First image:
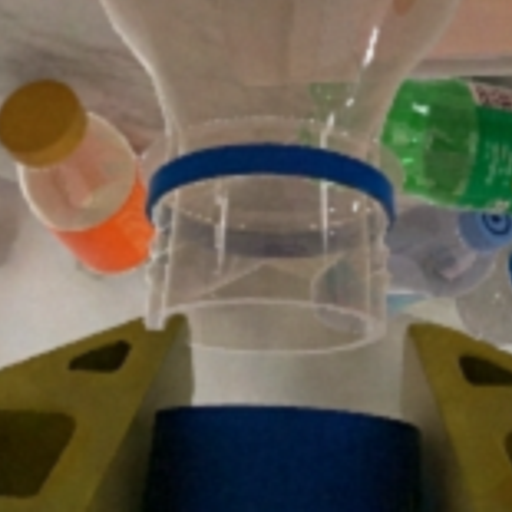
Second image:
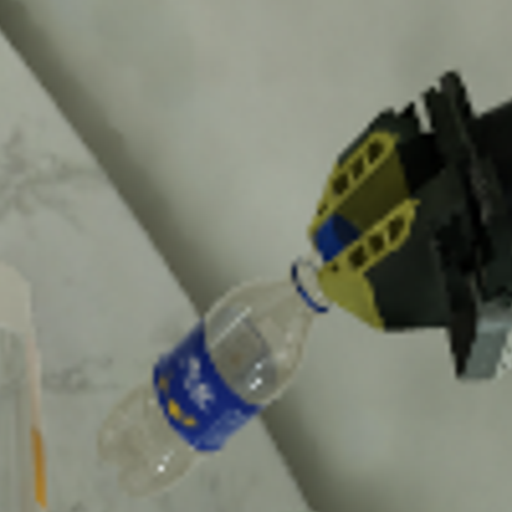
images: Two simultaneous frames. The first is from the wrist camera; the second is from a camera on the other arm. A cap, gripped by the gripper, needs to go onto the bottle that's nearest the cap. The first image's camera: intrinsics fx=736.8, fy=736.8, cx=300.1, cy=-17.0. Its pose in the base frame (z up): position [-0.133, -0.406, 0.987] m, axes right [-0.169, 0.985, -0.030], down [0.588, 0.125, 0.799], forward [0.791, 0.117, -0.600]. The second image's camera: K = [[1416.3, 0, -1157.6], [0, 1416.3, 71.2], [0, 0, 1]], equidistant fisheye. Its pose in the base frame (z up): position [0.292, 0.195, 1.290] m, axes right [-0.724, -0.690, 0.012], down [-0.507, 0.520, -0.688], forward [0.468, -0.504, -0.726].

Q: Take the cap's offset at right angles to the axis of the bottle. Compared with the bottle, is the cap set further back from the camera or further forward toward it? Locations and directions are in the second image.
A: Further forward

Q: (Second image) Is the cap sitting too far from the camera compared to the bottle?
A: No

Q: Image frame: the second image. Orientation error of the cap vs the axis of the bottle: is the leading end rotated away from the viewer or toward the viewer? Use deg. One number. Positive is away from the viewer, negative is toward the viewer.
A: -1

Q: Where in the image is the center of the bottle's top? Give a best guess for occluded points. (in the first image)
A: (266, 332)

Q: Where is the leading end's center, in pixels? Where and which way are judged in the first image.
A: (281, 426)

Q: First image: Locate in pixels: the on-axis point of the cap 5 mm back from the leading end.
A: (279, 485)

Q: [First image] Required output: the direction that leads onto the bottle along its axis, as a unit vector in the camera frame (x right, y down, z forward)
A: [0.03, -0.80, 0.60]

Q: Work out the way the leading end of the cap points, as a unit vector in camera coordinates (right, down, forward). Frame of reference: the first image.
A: [0.04, -0.79, 0.61]

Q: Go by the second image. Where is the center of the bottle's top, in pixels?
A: (329, 267)

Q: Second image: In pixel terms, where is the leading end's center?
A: (333, 255)

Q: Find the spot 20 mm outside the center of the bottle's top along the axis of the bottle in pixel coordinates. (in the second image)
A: (355, 239)

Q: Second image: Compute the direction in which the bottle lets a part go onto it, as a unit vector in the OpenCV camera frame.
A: [-0.01, 0.69, 0.73]

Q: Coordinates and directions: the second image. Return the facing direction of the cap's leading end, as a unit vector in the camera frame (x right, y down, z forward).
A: [-0.02, 0.69, 0.72]

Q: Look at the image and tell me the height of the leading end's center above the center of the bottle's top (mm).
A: 8

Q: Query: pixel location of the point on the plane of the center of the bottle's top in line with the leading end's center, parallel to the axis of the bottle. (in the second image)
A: (323, 266)

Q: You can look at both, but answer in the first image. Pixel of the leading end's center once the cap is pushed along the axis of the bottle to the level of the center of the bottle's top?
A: (285, 342)
